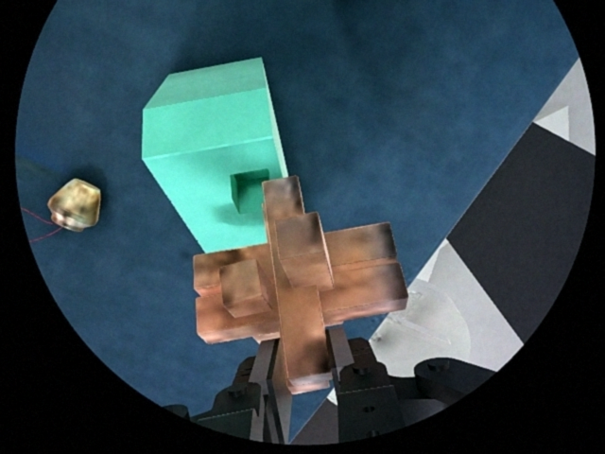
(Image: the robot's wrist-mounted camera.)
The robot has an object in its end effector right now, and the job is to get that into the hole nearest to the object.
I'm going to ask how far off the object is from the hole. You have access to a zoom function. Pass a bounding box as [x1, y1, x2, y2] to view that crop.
[90, 80, 440, 430]
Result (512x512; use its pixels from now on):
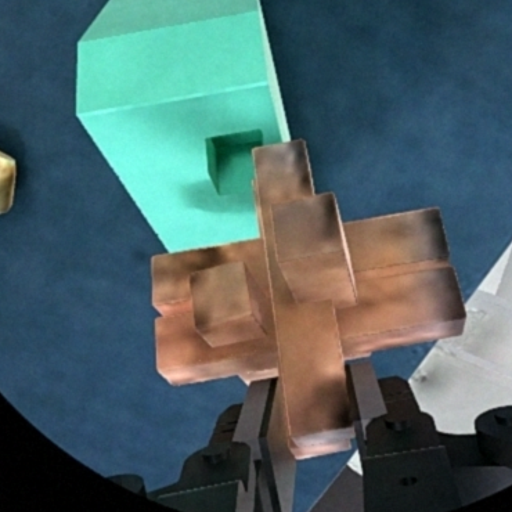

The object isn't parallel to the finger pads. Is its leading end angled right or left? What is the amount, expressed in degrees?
0 degrees

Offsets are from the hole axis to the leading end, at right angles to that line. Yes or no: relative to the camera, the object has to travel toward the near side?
Yes

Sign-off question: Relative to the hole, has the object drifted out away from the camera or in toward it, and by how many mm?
Out away from the camera, 5.3 mm

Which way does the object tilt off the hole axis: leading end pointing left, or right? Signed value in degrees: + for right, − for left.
-1

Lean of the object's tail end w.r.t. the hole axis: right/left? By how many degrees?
right, 1 degree

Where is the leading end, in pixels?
(280, 171)

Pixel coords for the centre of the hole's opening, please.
(238, 164)

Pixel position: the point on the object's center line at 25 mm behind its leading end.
(292, 253)

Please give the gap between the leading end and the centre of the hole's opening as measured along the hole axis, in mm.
0.3 mm

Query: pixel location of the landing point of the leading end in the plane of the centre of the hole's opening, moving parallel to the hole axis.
(280, 170)
